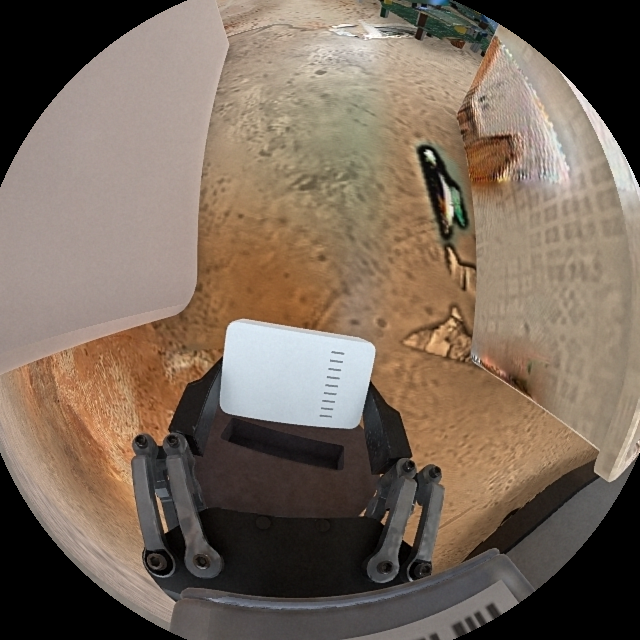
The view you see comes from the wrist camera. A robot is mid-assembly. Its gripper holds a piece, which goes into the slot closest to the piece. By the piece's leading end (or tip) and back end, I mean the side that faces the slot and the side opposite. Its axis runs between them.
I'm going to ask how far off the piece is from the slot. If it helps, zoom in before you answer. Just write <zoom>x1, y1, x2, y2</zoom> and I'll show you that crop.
<zoom>160, 300, 390, 530</zoom>
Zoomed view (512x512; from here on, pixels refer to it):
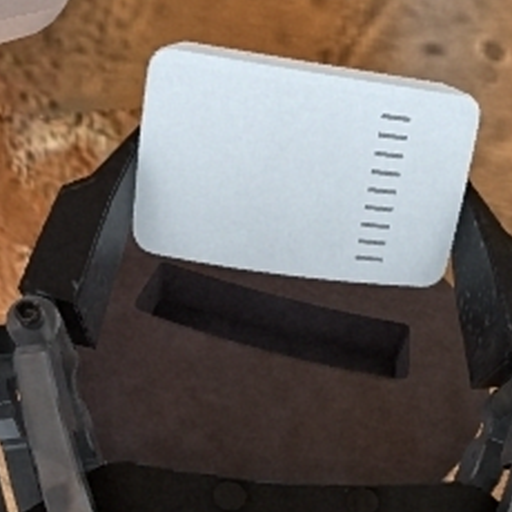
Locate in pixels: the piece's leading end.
(288, 259)
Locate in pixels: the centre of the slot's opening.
(274, 322)
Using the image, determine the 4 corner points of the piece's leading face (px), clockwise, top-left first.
(156, 221), (416, 255), (435, 289), (137, 253)
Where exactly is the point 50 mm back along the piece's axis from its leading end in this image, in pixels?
(318, 74)
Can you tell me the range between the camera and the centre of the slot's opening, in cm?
16.3 cm
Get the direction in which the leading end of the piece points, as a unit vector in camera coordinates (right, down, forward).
[-0.17, 0.98, 0.03]
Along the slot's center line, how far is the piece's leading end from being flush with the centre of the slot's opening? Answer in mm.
26.7 mm
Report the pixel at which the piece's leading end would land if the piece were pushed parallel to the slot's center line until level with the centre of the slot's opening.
(275, 324)
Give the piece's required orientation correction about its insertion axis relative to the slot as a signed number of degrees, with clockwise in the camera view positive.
11°
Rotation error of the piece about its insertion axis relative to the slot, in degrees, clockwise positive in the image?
-11
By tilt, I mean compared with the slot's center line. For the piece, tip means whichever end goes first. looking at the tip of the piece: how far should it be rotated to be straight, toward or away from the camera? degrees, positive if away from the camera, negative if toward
+15°
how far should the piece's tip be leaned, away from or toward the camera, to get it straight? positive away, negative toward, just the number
+15°
